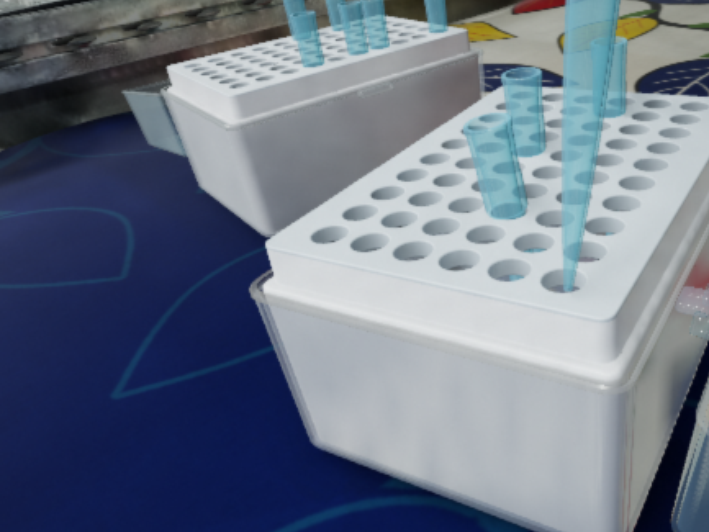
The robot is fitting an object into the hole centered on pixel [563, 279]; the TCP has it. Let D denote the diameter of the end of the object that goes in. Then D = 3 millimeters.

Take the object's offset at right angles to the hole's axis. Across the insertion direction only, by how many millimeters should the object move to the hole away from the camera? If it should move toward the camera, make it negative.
+5.4 mm
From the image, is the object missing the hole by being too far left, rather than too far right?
No
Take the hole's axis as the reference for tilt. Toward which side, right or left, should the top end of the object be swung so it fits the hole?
left
